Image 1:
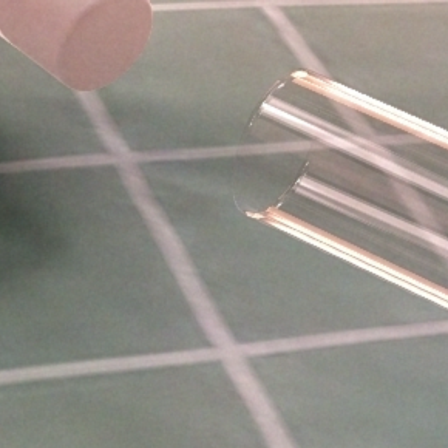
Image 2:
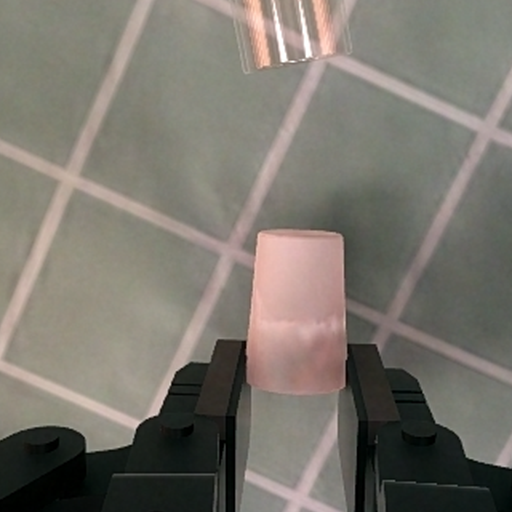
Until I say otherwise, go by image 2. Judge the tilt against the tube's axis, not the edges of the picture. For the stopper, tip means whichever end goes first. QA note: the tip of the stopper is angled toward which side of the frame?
Right
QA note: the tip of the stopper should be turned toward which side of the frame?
Left
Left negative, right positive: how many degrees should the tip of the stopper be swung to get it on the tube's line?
-12.1°
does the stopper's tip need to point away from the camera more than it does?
no
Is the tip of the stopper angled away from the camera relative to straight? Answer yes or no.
yes
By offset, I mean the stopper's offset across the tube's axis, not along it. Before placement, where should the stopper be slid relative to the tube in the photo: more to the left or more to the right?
It should be slid more to the right.
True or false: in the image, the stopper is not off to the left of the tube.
False
